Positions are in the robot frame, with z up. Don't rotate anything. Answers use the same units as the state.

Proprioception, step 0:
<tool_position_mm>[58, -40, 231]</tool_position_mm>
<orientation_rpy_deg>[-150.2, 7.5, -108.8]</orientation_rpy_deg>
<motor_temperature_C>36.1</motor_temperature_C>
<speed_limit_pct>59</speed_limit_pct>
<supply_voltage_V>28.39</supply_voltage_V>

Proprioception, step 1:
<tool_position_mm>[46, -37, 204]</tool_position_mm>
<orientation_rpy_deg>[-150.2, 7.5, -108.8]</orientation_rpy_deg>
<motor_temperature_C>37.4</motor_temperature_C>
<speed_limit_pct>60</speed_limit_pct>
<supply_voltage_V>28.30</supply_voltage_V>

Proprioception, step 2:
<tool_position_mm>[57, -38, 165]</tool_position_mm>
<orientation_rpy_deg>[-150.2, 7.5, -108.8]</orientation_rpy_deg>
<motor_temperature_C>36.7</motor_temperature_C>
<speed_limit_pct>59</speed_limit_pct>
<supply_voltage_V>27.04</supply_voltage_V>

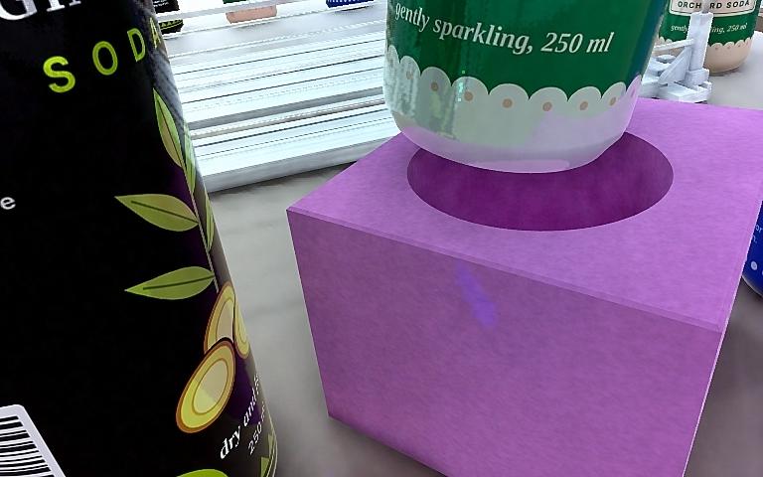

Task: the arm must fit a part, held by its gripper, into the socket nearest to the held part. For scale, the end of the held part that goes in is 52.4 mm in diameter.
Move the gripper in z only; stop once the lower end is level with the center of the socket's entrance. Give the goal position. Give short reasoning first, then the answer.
Now at [57, -38, 165]
Move by [0, 0, -7]
x: 57 + 0 = 57
y: -38 + 0 = -38
z: 165 - 7 = 158
=> [57, -38, 158]
